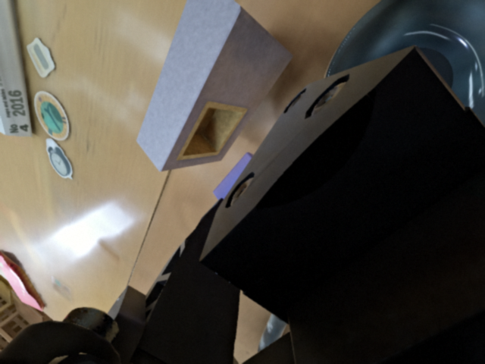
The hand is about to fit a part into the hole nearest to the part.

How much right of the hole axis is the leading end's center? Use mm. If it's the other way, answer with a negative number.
-3.7

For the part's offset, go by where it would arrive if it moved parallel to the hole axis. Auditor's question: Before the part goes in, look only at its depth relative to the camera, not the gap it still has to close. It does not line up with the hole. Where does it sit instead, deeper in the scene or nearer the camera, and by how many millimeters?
Deeper in the scene, 8.1 mm

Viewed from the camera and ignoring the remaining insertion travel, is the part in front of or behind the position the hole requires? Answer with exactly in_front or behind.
behind

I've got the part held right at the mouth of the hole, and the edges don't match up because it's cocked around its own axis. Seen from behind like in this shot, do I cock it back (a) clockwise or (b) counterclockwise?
b

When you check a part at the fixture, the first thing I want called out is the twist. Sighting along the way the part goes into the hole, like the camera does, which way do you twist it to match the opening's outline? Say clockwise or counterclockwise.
counterclockwise

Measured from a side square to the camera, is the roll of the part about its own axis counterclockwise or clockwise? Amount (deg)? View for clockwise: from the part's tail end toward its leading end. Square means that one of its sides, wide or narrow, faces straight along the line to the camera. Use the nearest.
19° counterclockwise

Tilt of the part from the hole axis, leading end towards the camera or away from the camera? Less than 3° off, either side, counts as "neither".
Away

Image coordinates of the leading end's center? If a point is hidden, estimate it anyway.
(242, 175)

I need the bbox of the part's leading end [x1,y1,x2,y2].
[211, 150, 269, 193]

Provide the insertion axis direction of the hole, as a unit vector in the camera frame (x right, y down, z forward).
[-0.64, -0.73, 0.25]

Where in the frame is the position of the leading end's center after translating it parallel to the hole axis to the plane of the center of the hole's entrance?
(213, 142)

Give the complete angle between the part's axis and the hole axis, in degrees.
11
